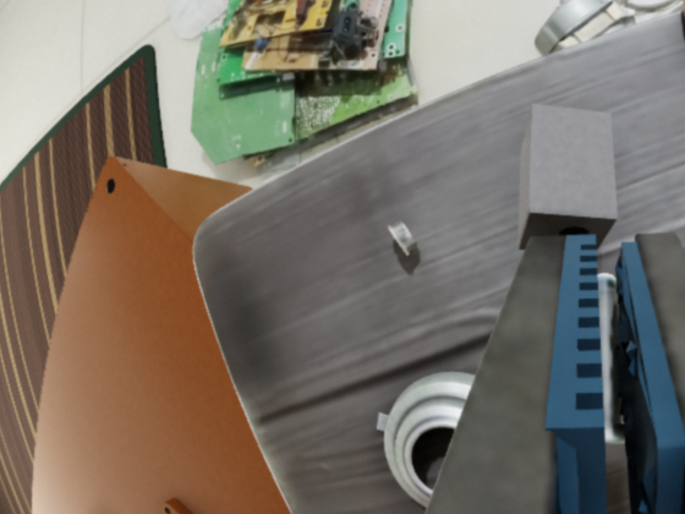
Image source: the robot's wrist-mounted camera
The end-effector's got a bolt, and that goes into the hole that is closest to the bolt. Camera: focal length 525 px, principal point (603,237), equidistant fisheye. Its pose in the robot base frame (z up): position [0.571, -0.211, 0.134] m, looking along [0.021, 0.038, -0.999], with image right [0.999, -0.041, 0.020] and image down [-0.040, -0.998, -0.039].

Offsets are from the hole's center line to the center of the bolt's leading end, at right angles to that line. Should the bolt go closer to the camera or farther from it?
Closer
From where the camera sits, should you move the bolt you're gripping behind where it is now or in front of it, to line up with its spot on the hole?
In front
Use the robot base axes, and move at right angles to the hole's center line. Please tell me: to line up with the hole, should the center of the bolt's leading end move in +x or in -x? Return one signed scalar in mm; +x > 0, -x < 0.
-4.3
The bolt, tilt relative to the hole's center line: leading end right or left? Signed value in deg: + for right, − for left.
+1
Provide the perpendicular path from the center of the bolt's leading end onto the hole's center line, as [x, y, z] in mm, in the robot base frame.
[-4.3, 1.6, 4.0]
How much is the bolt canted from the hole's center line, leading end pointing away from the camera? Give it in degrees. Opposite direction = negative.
0
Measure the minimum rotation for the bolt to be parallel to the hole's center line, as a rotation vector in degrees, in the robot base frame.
[0, 0, 1]
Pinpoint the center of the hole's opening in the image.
(574,233)
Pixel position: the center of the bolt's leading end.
(603,276)
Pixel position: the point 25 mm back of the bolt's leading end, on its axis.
(608,436)
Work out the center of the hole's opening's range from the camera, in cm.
8.1 cm
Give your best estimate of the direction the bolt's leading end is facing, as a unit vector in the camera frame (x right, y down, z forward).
[-0.03, -0.91, 0.42]
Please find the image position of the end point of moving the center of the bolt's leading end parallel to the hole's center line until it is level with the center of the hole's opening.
(601,243)
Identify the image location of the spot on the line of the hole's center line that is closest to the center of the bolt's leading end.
(575,267)
